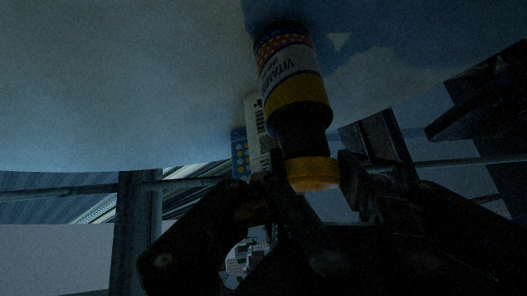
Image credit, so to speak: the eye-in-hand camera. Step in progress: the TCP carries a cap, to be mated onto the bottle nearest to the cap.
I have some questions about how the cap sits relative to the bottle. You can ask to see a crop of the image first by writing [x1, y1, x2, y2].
[250, 100, 360, 210]
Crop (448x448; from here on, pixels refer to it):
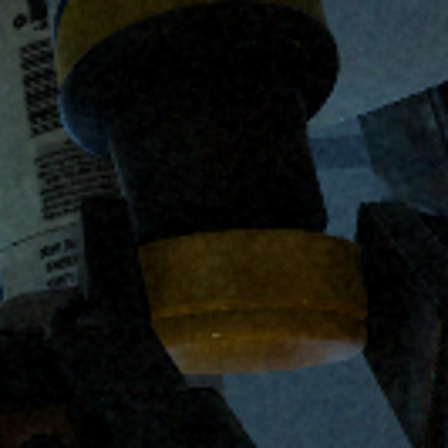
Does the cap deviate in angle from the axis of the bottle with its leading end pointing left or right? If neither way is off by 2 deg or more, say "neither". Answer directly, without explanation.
Right
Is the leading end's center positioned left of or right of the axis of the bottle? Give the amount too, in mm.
Left, 0.4 mm
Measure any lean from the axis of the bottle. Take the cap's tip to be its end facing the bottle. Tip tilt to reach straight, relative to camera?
6° away from the camera.
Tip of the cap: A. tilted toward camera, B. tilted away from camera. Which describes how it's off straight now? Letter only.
A
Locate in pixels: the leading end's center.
(232, 262)
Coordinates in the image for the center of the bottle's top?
(230, 240)
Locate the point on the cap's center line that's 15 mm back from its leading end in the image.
(239, 357)
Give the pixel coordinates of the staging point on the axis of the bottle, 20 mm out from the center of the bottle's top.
(254, 361)
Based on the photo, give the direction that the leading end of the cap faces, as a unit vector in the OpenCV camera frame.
[-0.03, -0.96, 0.29]
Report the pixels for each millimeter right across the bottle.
6.3
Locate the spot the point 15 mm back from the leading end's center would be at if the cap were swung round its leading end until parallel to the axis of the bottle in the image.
(250, 353)
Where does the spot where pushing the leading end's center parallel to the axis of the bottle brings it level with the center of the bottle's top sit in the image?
(227, 241)
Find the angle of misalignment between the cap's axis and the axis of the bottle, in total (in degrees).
9 deg
